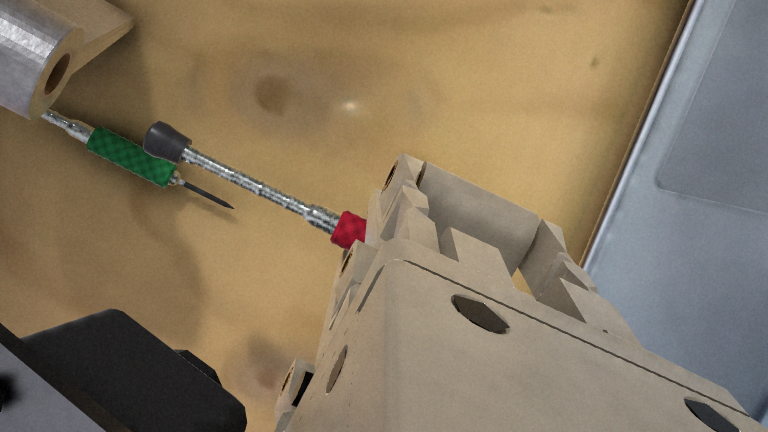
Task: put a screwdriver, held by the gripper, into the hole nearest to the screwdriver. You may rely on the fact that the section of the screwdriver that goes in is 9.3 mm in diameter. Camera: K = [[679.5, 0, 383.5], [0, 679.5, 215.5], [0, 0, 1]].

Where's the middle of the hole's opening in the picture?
[57, 74]

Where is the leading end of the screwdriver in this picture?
[150, 135]

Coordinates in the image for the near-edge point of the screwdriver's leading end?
[145, 132]

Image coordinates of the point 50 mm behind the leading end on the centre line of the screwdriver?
[323, 218]

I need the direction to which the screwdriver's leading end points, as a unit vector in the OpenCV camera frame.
[-0.90, -0.44, -0.06]

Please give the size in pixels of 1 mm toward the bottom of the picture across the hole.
3.9

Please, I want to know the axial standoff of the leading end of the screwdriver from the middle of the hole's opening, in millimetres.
27 mm

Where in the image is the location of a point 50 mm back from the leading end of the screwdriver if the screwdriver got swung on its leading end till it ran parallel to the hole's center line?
[317, 222]

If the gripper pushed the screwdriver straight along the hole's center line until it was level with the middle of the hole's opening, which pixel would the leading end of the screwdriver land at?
[48, 81]

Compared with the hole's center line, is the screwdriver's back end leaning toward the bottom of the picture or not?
no

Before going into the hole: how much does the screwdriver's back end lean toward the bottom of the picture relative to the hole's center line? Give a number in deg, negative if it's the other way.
-1.9

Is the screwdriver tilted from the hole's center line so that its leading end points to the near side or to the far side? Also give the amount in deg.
far side, 10.8°

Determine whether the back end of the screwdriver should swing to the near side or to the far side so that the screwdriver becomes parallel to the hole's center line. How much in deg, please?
far side, 10.8°

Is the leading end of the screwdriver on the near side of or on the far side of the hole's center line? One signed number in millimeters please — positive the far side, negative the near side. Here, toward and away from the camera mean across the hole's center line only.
-4
